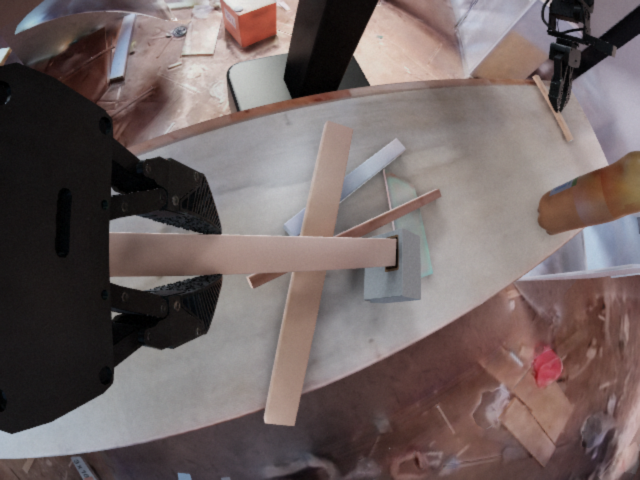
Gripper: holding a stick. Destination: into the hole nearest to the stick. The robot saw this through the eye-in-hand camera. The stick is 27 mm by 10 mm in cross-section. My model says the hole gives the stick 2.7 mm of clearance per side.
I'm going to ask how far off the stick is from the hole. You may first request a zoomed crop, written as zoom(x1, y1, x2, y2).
zoom(310, 200, 420, 310)
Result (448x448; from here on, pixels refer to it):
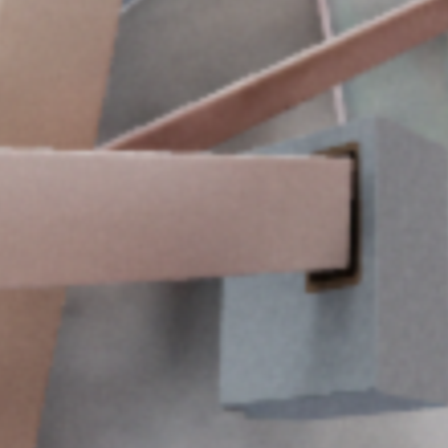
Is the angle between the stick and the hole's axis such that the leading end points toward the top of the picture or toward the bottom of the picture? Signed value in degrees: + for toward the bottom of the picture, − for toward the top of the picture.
-14
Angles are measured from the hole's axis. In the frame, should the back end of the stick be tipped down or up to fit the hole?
up
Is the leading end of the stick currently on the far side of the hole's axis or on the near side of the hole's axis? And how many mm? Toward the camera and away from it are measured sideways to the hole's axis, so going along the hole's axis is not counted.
3.1 mm to the near side
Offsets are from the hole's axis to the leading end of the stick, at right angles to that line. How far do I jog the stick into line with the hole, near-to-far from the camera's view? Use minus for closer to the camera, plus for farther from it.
+3.1 mm
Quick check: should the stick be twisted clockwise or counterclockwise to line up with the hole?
counterclockwise
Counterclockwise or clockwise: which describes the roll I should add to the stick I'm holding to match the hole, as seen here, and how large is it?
Counterclockwise, 14°.
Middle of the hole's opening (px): [333, 217]
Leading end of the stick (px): [334, 212]
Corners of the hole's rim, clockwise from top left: [309, 162], [356, 149], [357, 275], [309, 284]
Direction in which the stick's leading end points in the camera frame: [0.82, 0.01, 0.58]
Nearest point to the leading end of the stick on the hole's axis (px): [324, 214]
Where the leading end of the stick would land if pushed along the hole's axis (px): [343, 215]
